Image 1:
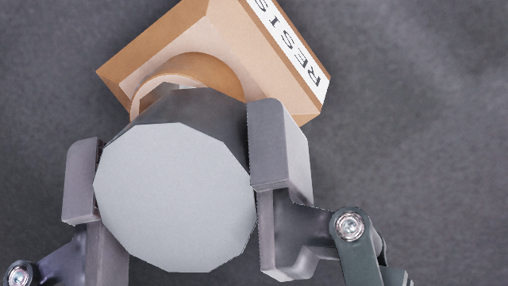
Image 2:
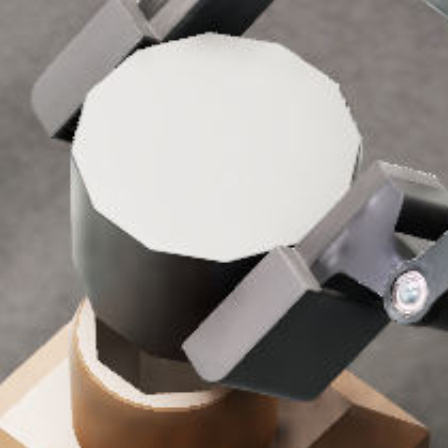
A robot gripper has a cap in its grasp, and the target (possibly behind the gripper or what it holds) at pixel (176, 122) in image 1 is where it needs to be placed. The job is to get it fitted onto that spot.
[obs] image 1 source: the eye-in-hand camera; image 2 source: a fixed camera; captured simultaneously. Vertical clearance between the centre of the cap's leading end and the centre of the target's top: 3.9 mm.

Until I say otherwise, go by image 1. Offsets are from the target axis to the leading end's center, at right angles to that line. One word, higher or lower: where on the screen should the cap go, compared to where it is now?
higher

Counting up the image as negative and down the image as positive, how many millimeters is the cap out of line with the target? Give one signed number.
+6.8 mm

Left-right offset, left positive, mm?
-7.5 mm

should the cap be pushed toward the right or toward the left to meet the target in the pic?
toward the left
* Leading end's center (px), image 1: (203,157)
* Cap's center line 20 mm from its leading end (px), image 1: (176,197)
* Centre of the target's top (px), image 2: (172,329)
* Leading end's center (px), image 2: (214,253)
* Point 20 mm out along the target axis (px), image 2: (169,233)
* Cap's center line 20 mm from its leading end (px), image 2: (216,155)
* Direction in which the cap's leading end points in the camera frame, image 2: [-0.02, 0.60, 0.80]
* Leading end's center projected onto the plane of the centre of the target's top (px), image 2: (215,272)
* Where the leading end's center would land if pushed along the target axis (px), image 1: (207,150)

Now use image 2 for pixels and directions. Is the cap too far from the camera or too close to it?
Too far from the camera, by 8.6 mm.

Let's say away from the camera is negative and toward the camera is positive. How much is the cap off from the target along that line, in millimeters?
-8.6 mm
